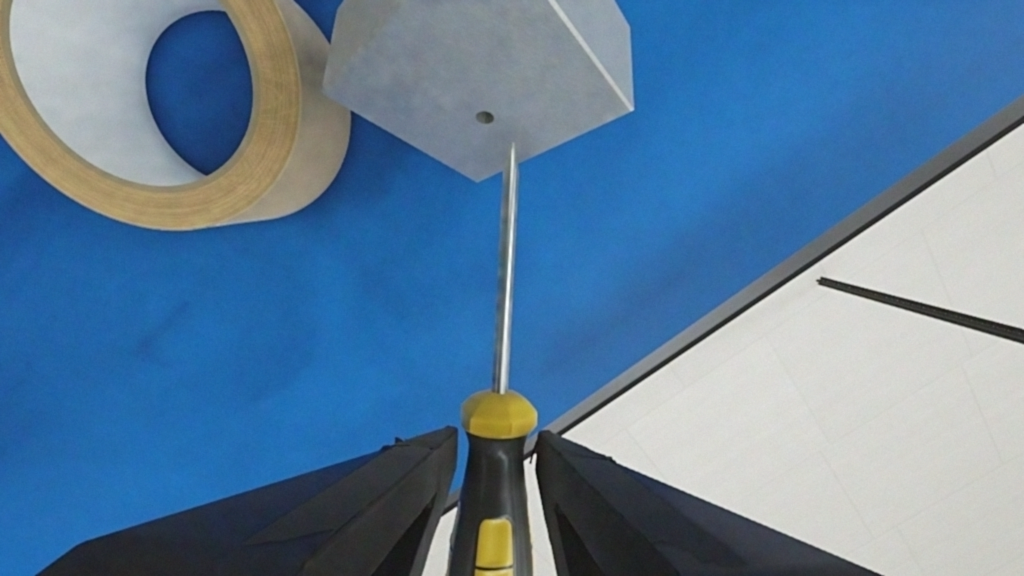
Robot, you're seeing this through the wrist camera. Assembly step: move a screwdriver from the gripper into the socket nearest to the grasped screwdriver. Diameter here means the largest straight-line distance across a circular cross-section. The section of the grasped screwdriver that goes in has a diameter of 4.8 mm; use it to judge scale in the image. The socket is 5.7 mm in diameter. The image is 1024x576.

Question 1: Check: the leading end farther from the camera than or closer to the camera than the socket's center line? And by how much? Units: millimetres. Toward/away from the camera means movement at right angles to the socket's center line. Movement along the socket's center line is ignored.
Farther, 2 mm
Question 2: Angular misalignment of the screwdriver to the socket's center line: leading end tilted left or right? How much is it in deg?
0°
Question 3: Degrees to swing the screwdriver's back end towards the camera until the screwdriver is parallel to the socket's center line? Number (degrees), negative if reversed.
+12
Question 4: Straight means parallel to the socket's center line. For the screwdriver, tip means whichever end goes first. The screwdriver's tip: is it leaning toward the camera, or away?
toward
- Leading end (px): (512, 143)
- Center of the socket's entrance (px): (484, 117)
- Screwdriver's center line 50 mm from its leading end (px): (503, 307)
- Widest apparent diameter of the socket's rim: 19 px
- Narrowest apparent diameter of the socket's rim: 13 px
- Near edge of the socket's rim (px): (484, 111)
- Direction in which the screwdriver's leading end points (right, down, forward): [0.06, -1.00, 0.03]
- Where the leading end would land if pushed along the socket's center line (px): (513, 124)
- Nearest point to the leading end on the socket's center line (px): (483, 137)
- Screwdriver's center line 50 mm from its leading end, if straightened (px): (505, 304)
